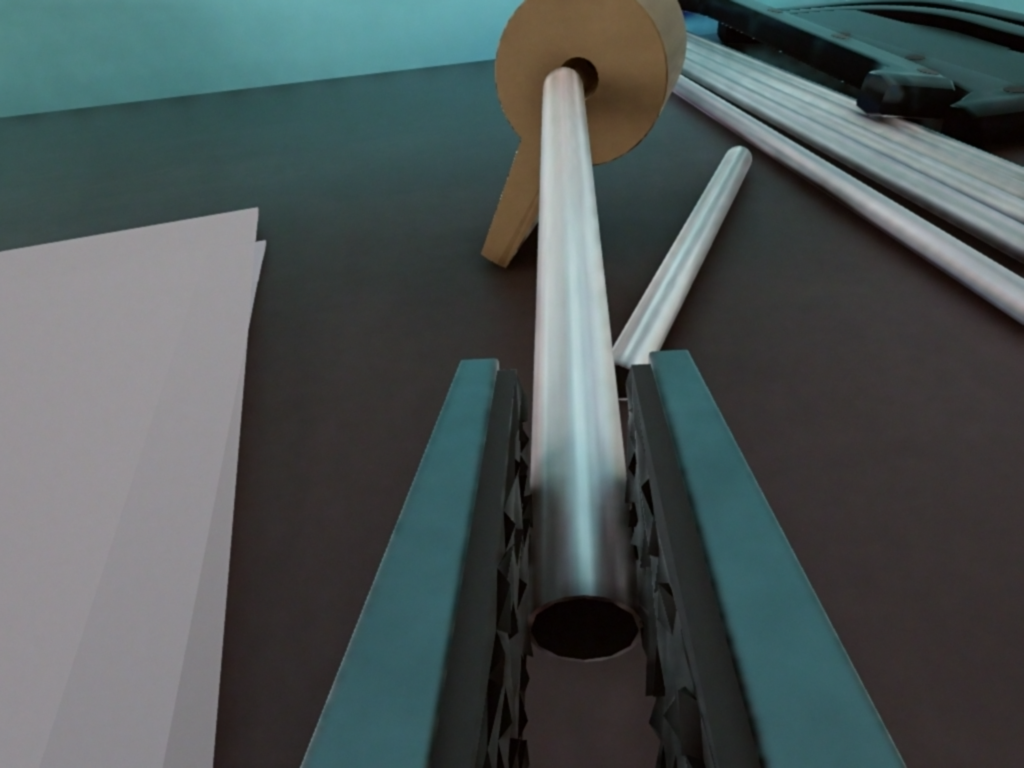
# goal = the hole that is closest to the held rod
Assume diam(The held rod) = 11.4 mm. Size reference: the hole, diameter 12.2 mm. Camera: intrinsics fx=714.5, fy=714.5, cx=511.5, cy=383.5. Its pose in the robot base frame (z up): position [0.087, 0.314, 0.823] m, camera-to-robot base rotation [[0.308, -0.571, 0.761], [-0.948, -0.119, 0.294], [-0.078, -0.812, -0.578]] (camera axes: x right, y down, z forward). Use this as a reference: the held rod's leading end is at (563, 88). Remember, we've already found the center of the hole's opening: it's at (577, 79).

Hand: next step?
Tilt the held rod's rear end 15° left, pivoting on its leading end. Move the held rod 2.6 mm right and 0.9 mm up in the image. Then guide it straight in.

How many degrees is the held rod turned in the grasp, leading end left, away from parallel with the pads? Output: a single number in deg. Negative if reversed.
0

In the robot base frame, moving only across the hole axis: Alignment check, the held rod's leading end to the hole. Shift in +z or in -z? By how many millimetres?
+z, 0.7 mm

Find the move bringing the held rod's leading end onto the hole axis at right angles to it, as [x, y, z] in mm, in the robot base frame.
[0.0, -2.7, 0.7]

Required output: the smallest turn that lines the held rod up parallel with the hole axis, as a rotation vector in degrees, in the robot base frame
[0, 3, -15]
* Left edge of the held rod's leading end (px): (543, 88)
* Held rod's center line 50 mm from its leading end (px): (565, 152)
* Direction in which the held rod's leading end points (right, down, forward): [0.04, -0.63, 0.78]
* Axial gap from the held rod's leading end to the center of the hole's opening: 7.2 mm
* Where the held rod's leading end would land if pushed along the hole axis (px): (569, 81)
